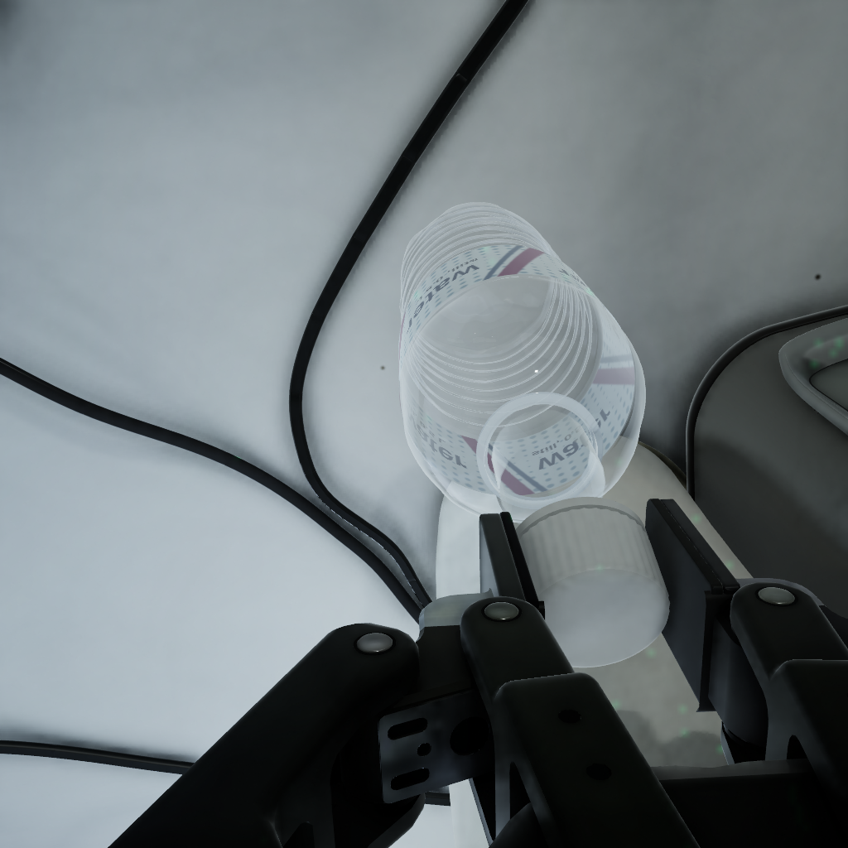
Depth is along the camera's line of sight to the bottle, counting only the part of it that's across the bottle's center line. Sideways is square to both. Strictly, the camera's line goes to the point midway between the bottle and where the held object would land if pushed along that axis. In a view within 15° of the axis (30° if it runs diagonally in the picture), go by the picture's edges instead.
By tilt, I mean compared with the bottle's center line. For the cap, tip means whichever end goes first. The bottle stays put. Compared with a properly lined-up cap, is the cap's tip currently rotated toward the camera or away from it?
The tip is rotated 13.2° toward the camera.
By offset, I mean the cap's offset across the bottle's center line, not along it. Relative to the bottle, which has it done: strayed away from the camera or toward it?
away
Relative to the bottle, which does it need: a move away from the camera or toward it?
toward
